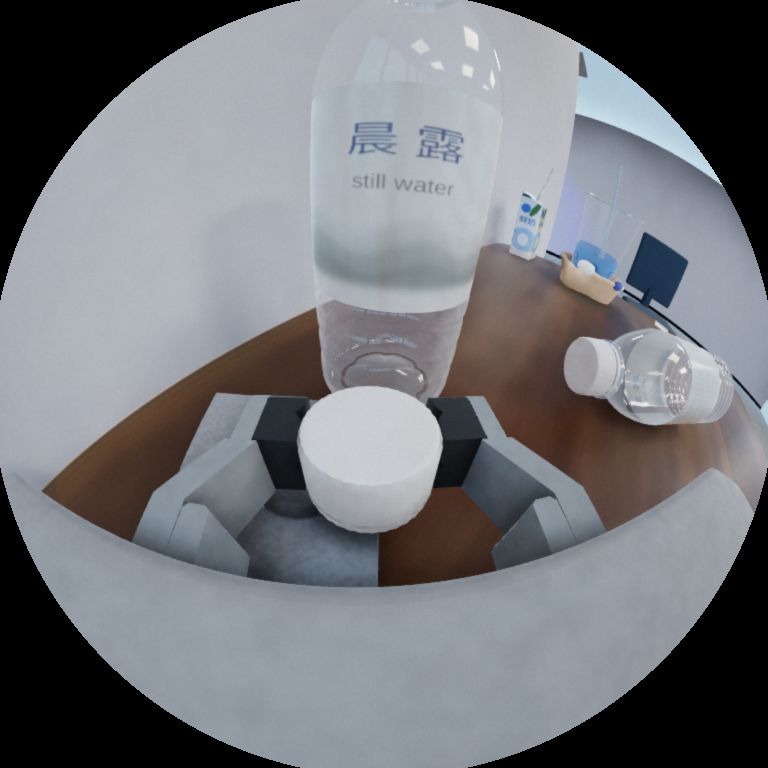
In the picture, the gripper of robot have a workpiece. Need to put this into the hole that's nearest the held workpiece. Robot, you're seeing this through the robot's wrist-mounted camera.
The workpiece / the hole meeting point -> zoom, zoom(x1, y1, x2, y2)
zoom(210, 240, 590, 620)
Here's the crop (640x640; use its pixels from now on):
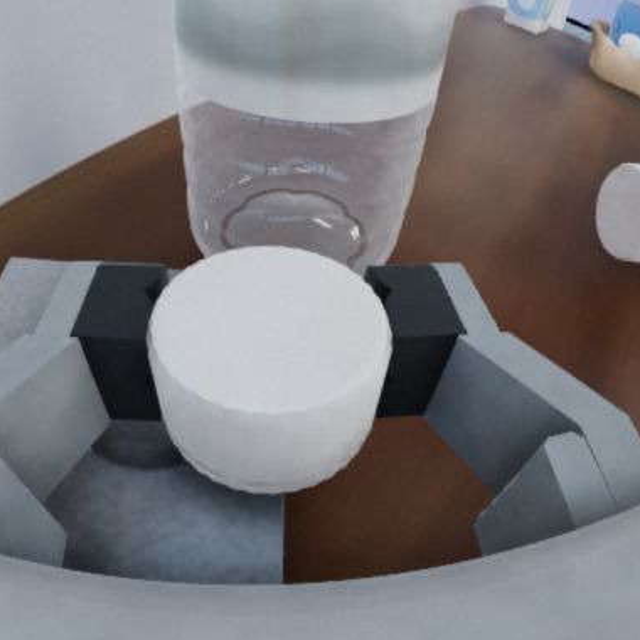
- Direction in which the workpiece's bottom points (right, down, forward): [-0.05, 0.82, 0.57]

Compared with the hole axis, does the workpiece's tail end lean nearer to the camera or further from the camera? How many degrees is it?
Further, 10°
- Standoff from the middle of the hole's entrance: 9.3 mm

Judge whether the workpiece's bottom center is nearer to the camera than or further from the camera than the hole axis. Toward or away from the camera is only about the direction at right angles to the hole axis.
Nearer
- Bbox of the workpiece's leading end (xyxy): [164, 327, 371, 495]
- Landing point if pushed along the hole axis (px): [267, 424]
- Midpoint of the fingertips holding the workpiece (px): [266, 292]
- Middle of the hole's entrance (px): [149, 382]

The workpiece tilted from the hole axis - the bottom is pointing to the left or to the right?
Left

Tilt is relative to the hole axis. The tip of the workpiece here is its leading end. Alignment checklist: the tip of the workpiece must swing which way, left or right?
right
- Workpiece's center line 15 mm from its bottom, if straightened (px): [270, 347]
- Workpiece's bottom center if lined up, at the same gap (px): [138, 355]
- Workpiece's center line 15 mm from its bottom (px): [269, 331]
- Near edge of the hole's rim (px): [163, 468]
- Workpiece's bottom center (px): [268, 400]
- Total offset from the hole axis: 22.1 mm
